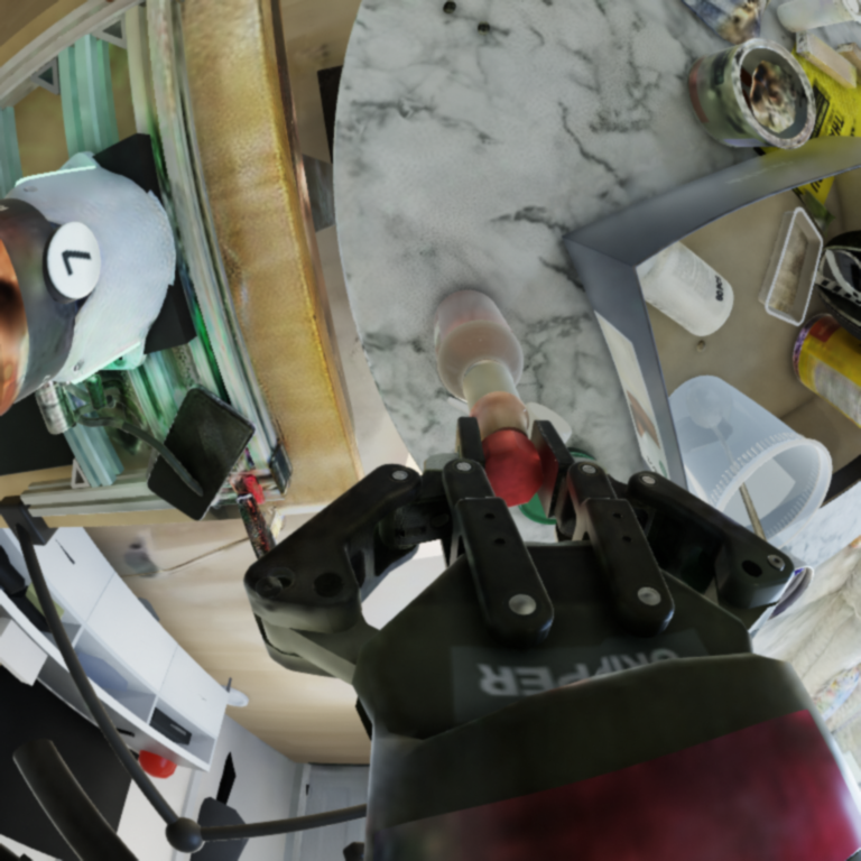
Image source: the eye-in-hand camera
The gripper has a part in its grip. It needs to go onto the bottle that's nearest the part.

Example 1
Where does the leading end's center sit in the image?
[504, 459]
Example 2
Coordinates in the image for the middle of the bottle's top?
[507, 446]
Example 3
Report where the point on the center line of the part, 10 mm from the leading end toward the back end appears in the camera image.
[508, 473]
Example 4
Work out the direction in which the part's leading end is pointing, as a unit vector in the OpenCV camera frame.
[0.01, -0.44, 0.90]
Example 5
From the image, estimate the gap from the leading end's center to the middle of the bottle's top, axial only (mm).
8
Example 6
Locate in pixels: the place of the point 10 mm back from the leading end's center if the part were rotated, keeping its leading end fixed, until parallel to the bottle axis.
[508, 475]
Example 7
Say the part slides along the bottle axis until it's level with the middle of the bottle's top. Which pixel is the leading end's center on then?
[501, 448]
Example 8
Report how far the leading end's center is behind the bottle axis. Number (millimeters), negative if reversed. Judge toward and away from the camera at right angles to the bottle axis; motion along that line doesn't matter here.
0
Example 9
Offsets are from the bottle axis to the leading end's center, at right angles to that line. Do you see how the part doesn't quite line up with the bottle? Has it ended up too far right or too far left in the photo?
It's ended up too far left.
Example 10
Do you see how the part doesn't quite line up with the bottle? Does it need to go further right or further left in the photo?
It needs to go further right.
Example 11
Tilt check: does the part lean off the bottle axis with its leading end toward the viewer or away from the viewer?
Away
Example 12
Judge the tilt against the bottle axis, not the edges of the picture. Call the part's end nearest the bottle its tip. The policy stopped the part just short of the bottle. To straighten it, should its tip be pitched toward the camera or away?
Its tip should be pitched toward the camera.
